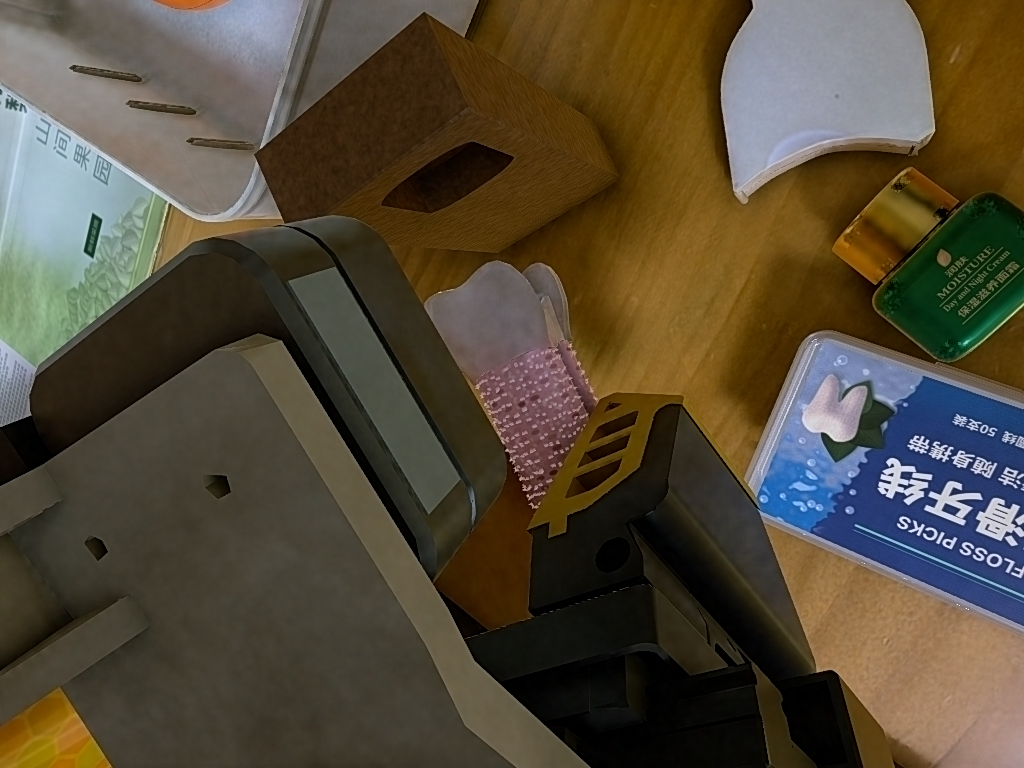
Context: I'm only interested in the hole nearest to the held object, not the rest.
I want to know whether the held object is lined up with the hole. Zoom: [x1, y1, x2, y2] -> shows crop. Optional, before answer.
[220, 130, 700, 610]
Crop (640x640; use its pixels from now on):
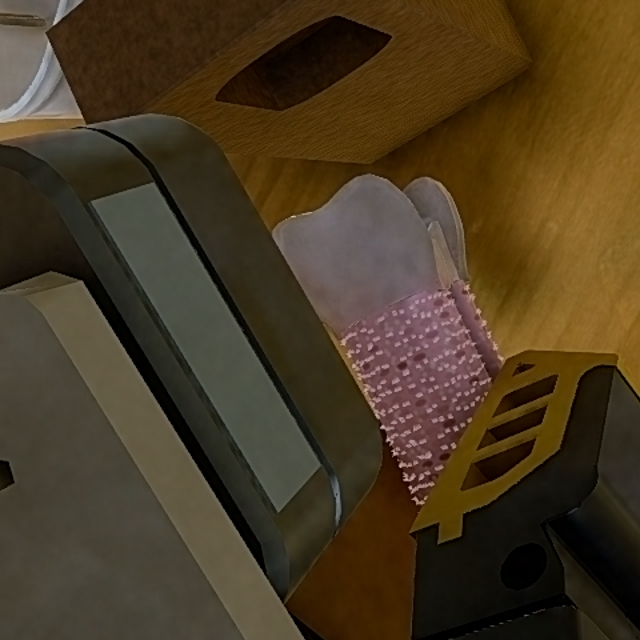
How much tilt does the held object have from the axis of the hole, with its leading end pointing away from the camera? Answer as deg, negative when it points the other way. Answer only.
0
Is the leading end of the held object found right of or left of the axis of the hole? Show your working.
Leading end at (352, 198), hole at (305, 67)
Gap along the axis ≈ 27.4 mm
Pushed straight in, it lands at (292, 69)
Its miss has a component of 12.4 px left
Scale that way ≈ 5.22 px/mm
Offset = 12.4 / 5.22 = 2.4 mm
=> left
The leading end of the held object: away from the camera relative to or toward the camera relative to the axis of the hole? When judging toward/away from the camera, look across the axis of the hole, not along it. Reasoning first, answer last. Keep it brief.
Leading end at (352, 198), hole at (305, 67)
Gap along the axis ≈ 27.4 mm
Pushed straight in, it lands at (292, 69)
Its miss has a component of 3.8 px toward the camera
Scale that way ≈ 1.88 px/mm
Offset = 3.8 / 1.88 = 2.0 mm
=> toward
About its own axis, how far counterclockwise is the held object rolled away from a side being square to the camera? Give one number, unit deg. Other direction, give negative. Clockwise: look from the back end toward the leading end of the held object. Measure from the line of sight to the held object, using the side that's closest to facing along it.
+23
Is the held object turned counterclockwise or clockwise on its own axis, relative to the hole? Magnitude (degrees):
clockwise, 1°
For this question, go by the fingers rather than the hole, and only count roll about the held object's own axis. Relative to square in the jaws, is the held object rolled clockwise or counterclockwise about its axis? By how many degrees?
clockwise, 1°
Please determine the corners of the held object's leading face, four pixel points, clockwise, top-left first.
(263, 228), (366, 167), (432, 172), (341, 224)
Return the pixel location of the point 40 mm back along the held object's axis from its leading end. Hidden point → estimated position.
(442, 391)
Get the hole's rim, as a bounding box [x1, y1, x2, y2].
[215, 17, 389, 110]
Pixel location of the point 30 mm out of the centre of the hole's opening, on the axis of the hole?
(370, 207)
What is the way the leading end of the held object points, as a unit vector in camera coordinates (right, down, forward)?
[-0.42, -0.91, 0.05]
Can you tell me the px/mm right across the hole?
5.2
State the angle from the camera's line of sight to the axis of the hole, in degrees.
70°
